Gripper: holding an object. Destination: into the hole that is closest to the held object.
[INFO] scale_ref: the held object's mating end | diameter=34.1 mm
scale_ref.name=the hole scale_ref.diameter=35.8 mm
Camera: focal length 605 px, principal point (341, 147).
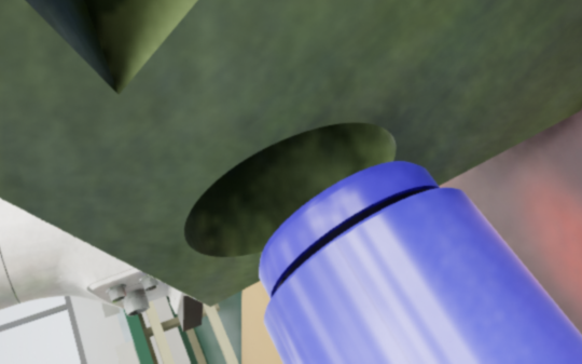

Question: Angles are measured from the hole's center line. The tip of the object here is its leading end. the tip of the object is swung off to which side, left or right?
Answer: left

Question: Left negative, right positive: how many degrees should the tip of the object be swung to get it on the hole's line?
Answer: 5°

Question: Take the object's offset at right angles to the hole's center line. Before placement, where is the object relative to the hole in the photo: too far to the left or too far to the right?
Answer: It's too far to the right.

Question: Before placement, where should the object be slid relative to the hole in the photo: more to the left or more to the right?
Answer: It should be slid more to the left.

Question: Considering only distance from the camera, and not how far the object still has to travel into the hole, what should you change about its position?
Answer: Move it farther from the camera
